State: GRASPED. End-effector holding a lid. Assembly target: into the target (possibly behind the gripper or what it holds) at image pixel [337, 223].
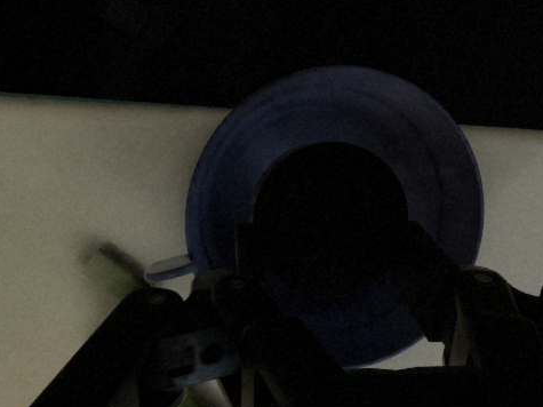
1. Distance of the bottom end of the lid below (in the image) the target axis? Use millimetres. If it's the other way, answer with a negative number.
-4
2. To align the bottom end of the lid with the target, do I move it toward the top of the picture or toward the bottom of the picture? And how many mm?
down, 4 mm
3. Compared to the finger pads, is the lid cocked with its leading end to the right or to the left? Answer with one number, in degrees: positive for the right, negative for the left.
-1.2
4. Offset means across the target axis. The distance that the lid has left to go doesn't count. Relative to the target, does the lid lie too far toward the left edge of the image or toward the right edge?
It lies too far toward the left edge.
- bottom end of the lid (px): x=322, y=214
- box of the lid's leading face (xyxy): [250, 141, 392, 284]
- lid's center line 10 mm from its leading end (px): x=328, y=218
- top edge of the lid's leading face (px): x=323, y=141
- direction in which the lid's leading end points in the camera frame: [-0.07, -0.12, 0.99]
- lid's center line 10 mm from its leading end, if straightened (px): x=328, y=218
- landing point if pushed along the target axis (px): x=319, y=212
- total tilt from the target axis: 0.9°
